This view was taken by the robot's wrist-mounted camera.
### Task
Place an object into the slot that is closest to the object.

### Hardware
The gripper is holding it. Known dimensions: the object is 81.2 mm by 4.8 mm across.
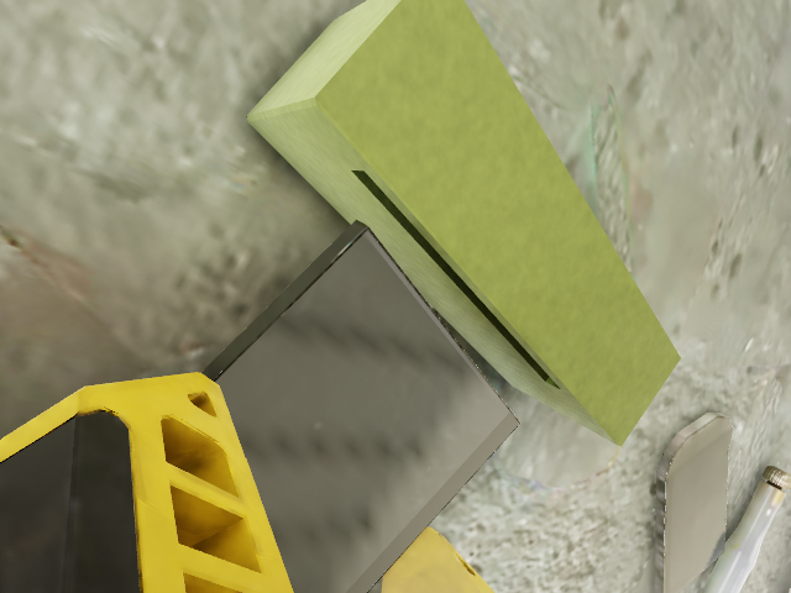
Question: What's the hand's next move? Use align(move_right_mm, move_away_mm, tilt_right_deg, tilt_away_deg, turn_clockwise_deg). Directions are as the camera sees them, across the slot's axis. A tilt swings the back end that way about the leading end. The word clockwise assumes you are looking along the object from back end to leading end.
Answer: align(-2.8, -2.8, 6, 0, -9)
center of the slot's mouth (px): (473, 298)
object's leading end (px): (455, 341)
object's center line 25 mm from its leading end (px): (380, 420)
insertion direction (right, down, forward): [0.62, -0.77, 0.14]
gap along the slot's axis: 10 mm
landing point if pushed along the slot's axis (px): (481, 307)
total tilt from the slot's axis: 6 degrees
